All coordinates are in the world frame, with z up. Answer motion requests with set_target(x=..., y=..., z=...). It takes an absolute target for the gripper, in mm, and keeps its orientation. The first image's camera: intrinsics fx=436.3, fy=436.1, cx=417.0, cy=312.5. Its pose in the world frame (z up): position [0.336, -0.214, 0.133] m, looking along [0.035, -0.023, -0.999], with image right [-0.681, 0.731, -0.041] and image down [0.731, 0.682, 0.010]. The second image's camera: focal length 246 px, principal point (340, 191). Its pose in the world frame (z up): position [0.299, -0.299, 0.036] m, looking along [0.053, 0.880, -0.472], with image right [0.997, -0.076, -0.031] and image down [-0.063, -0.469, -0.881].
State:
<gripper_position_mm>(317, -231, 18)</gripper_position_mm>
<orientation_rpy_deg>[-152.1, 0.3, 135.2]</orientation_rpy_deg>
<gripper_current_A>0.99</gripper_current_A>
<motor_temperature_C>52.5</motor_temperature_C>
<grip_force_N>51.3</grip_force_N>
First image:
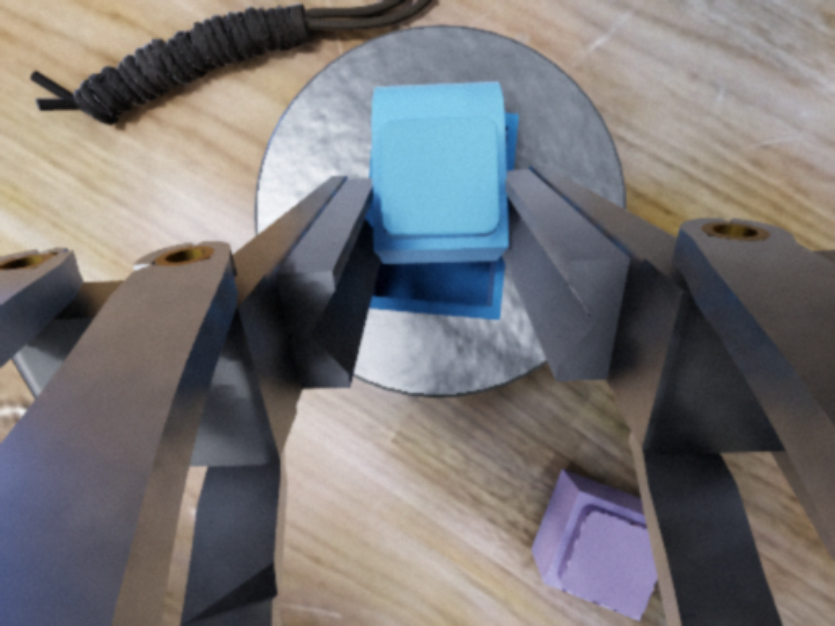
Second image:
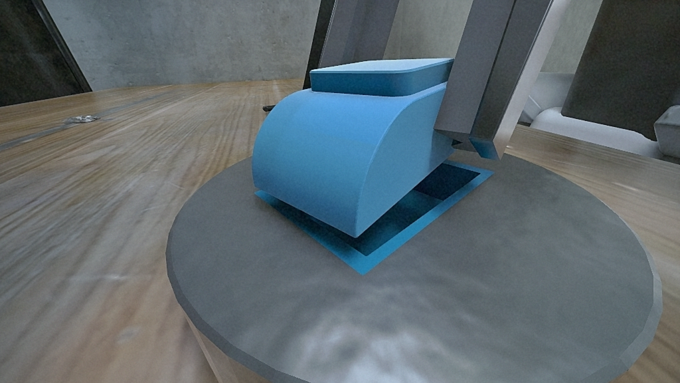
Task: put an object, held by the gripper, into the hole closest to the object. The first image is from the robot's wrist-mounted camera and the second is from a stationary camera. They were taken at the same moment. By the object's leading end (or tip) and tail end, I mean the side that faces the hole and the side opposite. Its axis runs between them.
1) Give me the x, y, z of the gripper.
(317, -231, 18)

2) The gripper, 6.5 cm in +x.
set_target(x=382, y=-231, z=18)

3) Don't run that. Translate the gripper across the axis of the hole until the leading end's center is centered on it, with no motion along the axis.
set_target(x=323, y=-226, z=18)
